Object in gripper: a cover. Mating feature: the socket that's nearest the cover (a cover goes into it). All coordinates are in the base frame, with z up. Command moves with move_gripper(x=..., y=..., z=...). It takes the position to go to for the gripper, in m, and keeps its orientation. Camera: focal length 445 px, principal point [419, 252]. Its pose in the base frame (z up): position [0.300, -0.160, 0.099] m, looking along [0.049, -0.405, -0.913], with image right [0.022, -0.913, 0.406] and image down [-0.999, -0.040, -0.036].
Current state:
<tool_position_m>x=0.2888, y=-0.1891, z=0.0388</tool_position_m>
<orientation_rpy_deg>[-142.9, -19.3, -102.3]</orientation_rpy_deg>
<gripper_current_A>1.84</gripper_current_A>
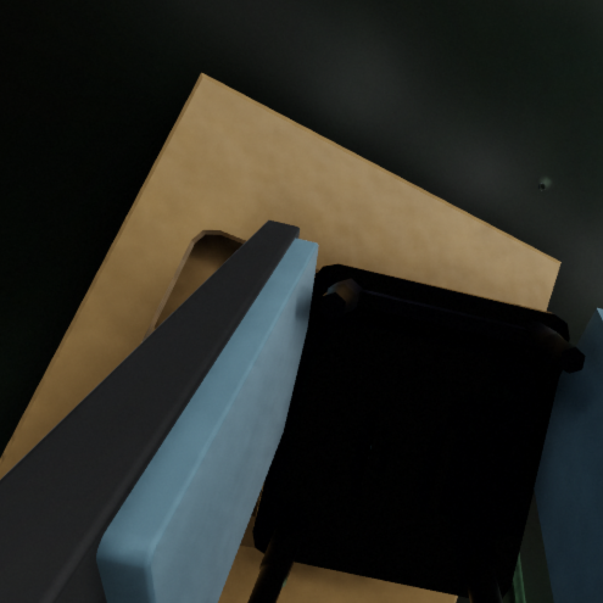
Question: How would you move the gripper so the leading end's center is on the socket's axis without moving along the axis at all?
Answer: move_gripper(x=0.2906, y=-0.1694, z=0.0388)
